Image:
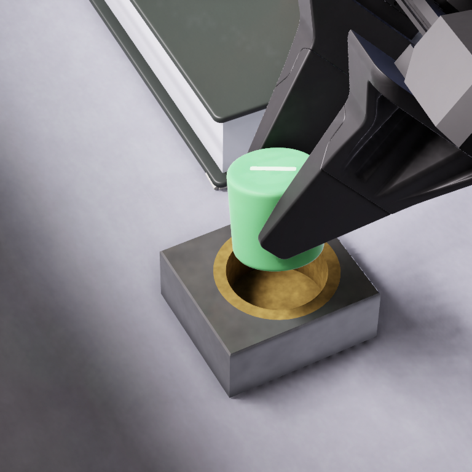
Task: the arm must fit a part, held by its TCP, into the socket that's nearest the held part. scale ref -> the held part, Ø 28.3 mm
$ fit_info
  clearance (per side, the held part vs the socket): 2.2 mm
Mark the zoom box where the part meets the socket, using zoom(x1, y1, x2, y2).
zoom(160, 180, 430, 450)
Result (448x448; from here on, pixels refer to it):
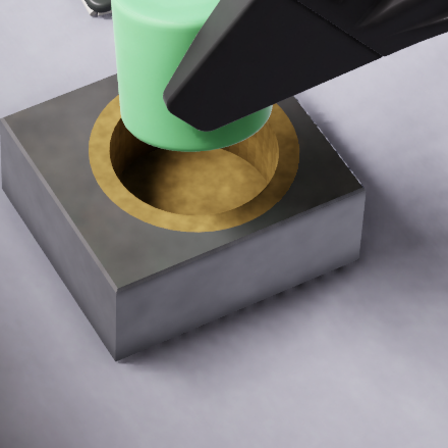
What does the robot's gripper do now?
Tilt the part's rear end 5° right and 16° closer to the camera, pivoting on its bottom. Move the part 7.2 mm farther from the camera. Then slide it straight in.
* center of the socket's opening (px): [194, 150]
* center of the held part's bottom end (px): [196, 113]
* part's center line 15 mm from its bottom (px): [192, 44]
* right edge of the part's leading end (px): [272, 110]
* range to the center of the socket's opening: 58.3 cm
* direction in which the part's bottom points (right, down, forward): [0.07, 0.84, 0.53]
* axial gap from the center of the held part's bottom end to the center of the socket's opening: 18.9 mm
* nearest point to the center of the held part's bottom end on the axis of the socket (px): [196, 84]
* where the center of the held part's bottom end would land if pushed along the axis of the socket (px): [194, 178]
